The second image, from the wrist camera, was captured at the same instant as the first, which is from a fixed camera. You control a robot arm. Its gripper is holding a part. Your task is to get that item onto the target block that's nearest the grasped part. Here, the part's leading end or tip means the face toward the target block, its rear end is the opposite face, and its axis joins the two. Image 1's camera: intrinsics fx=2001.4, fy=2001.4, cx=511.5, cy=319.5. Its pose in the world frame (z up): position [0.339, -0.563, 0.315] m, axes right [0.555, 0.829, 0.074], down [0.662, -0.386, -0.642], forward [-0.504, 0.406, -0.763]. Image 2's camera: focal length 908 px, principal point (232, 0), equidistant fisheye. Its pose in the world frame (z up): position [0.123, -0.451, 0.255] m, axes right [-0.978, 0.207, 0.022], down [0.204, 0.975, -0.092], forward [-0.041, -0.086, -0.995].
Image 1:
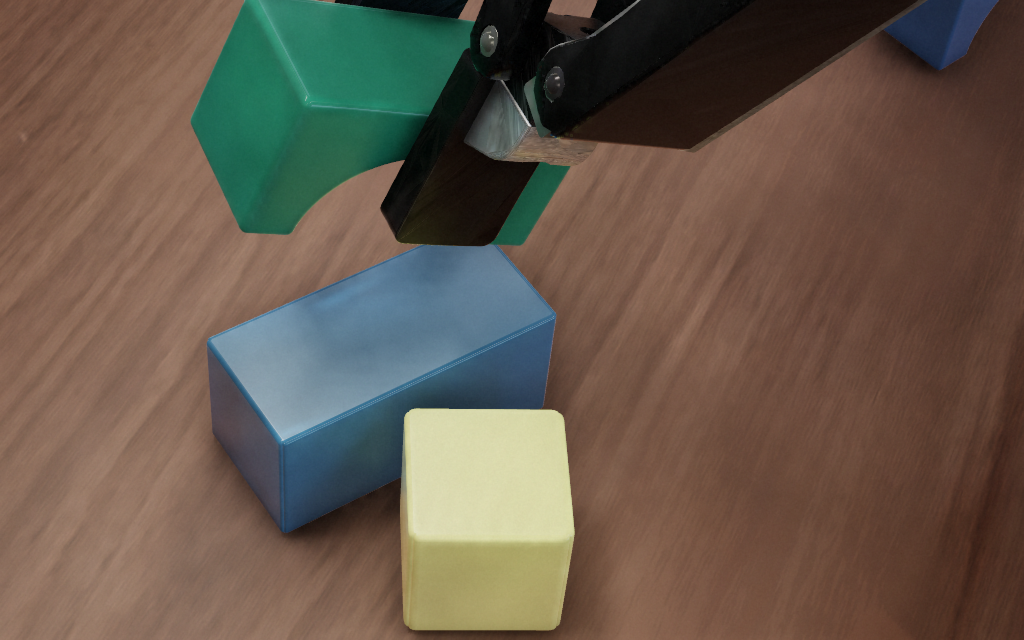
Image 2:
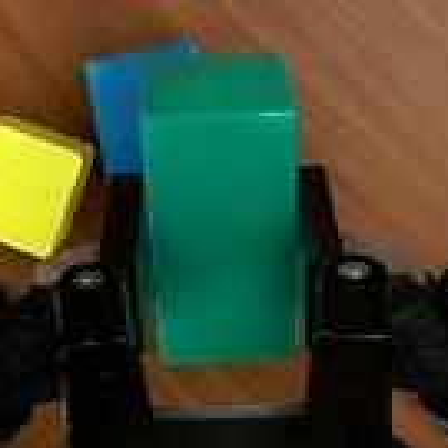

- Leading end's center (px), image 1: (359, 187)
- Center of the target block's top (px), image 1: (383, 326)
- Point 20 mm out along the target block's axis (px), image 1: (386, 254)
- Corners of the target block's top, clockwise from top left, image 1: (201, 337), (477, 217), (561, 315), (280, 447)
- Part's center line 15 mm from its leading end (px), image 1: (393, 125)
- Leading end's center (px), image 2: (219, 176)
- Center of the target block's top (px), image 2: (163, 168)
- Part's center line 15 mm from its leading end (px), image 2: (220, 211)
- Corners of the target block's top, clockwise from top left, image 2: (81, 61), (195, 37), (245, 272), (132, 294)
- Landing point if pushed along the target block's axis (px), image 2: (218, 166)
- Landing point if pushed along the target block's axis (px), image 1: (357, 273)

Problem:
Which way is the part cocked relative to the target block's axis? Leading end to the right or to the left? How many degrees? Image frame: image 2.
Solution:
1° left

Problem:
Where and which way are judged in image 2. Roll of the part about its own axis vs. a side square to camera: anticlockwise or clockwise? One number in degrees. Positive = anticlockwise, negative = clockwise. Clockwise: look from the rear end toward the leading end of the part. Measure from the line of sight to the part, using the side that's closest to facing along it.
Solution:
0

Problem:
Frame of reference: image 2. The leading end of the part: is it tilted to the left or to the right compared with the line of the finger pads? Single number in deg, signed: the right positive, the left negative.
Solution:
0

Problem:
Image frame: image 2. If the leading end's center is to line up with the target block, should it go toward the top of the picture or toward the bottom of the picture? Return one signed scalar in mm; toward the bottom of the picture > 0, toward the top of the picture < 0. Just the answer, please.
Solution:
0.4

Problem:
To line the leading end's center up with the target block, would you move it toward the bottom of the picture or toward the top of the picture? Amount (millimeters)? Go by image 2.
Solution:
0.4 mm down

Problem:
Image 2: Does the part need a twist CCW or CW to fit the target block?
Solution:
It needs a 10° twist CCW.

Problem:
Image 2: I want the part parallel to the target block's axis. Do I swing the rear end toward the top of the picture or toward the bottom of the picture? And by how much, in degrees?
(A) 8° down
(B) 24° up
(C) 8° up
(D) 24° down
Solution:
B

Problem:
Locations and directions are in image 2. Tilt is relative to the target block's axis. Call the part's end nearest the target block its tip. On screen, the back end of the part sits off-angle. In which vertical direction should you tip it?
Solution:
Up

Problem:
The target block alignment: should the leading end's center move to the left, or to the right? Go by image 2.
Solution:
Left

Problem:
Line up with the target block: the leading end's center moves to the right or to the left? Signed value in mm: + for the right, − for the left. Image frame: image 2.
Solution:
-13.9
